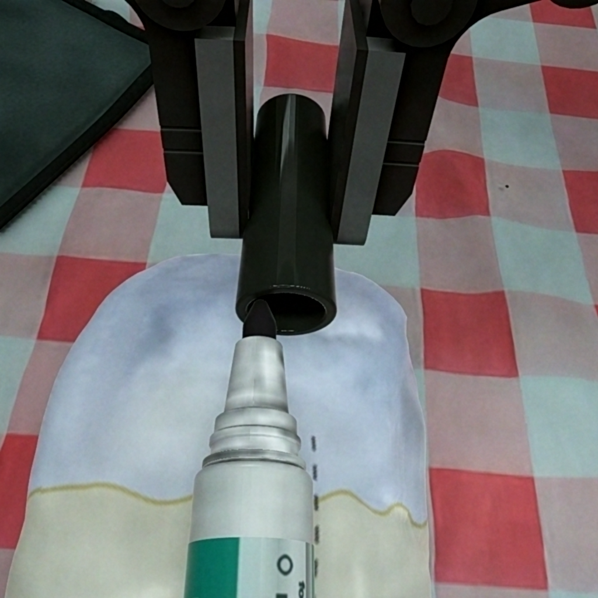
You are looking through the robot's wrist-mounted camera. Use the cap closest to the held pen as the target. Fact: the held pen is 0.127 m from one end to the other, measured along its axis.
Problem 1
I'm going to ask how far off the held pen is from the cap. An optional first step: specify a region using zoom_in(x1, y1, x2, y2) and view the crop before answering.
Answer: zoom_in(140, 230, 390, 480)
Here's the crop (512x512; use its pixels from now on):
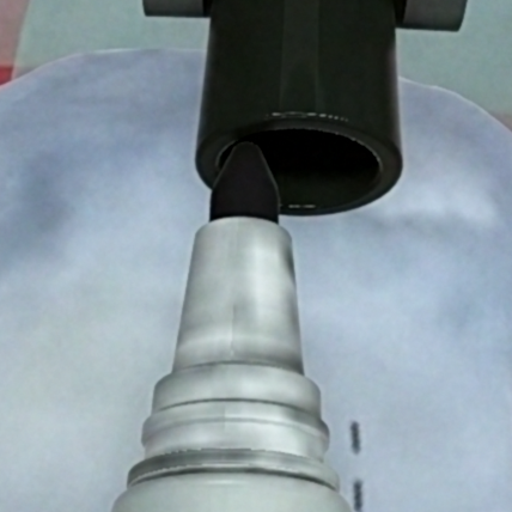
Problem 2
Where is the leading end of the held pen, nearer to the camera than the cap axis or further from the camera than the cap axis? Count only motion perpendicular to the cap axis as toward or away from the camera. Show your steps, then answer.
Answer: Leading end at (246, 146), cap at (298, 171)
Gap along the axis ≈ 0.2 mm
Pushed straight in, it lands at (246, 144)
Its miss has a component of 24.7 px nearer to the camera
Scale that way ≈ 6.35 px/mm
Offset = 24.7 / 6.35 = 3.9 mm
Answer: nearer
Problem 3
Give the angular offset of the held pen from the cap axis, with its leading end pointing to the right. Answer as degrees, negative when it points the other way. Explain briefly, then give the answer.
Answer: Leading end at (246, 146)
20 mm back along its center line: (237, 404)
If it were straight, that would be at (233, 403)
The difference has a component of 3.4 px to the right
At about 14.82 px/mm, that's 3.4 / 14.82 = 0.2 mm
Its rear end leans asin(0.2 / 20) = 1° that way, so its leading end points to the left
Answer: -1
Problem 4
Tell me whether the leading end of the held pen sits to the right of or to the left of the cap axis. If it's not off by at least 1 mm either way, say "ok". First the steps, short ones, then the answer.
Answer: Leading end at (246, 146), cap at (298, 171)
Gap along the axis ≈ 0.2 mm
Pushed straight in, it lands at (246, 144)
Its miss has a component of 52.9 px to the left
Scale that way ≈ 13.01 px/mm
Offset = 52.9 / 13.01 = 4.1 mm
Answer: left
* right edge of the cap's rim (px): (380, 174)
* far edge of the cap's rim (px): (296, 208)
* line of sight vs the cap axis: 61°
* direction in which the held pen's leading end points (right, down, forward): [0.00, -0.87, 0.49]
